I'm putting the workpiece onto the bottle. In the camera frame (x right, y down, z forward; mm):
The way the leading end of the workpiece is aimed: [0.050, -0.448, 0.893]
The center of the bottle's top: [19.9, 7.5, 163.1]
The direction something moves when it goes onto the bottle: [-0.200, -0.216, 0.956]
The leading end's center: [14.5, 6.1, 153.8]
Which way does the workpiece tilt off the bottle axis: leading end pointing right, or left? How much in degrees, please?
right, 14°
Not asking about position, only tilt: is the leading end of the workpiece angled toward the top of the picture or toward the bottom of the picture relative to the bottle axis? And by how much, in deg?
up, 14°
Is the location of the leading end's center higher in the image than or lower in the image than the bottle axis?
higher
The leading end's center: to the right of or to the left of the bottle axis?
left
